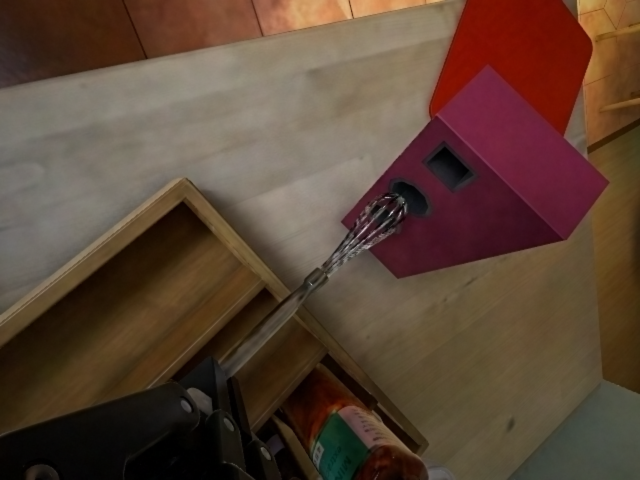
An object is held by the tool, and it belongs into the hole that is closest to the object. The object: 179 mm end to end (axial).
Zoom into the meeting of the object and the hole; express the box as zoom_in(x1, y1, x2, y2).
zoom_in(310, 120, 480, 290)
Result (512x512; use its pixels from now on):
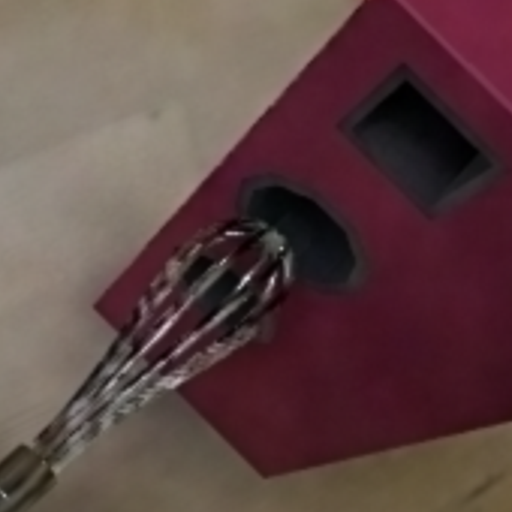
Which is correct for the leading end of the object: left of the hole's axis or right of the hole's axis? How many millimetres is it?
Left, 3 mm
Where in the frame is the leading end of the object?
(275, 236)
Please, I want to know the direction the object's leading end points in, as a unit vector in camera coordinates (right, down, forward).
[0.71, -0.66, 0.24]
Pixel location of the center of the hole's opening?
(299, 236)
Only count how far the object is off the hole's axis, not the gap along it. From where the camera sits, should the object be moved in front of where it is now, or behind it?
in front
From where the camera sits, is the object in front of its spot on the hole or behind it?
behind
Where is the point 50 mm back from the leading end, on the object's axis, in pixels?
(63, 441)
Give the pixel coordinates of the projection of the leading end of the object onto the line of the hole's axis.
(292, 244)
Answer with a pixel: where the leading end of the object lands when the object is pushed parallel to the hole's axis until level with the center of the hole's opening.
(283, 228)
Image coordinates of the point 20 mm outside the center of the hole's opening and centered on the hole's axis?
(221, 317)
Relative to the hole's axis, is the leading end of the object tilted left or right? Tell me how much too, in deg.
Right, 2°
